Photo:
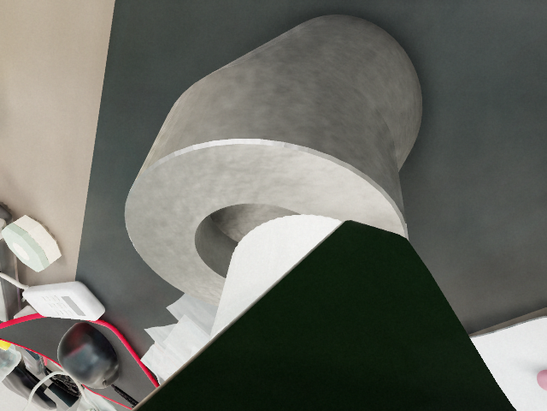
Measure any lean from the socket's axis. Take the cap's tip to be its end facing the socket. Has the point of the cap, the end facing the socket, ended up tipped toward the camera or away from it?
Away from it

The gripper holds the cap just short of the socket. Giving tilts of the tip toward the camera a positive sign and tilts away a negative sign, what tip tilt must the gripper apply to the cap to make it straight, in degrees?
+6°

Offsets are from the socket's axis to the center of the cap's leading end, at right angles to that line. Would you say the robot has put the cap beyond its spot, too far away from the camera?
No

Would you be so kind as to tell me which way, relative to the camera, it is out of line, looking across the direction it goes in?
Toward the camera

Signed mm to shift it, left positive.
10 mm

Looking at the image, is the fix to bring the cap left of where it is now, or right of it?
The fix is to bring it left.
